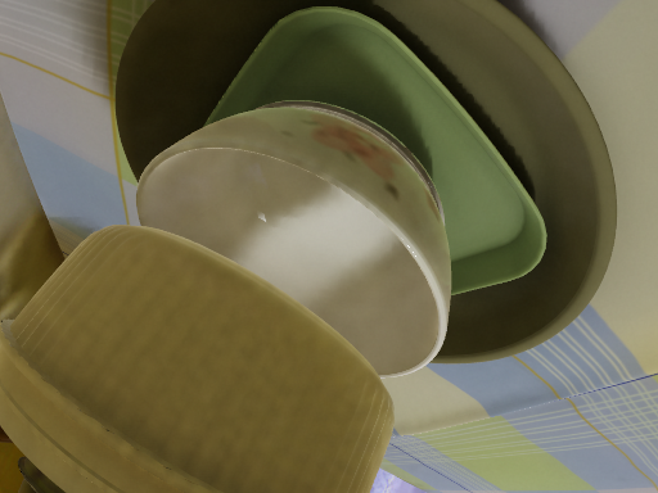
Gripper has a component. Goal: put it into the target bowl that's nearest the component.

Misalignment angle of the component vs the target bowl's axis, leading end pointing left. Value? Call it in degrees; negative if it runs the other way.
-2
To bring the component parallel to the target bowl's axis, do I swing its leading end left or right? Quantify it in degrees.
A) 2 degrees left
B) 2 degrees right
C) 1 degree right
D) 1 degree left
A
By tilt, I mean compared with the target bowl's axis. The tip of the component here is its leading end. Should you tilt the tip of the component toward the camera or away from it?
away
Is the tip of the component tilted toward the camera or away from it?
toward
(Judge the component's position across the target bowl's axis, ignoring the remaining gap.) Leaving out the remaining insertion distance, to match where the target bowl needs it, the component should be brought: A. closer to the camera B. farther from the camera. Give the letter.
B
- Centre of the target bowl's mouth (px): (276, 283)
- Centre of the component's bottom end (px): (248, 320)
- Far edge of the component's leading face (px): (239, 339)
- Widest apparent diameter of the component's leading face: 318 px
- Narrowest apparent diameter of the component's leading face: 67 px
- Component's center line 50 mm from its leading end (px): (162, 461)
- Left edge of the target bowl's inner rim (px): (139, 206)
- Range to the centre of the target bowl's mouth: 15.1 cm
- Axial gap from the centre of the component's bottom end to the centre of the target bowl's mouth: 23.6 mm
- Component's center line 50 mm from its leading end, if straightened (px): (166, 468)
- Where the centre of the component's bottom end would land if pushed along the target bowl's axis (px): (283, 262)
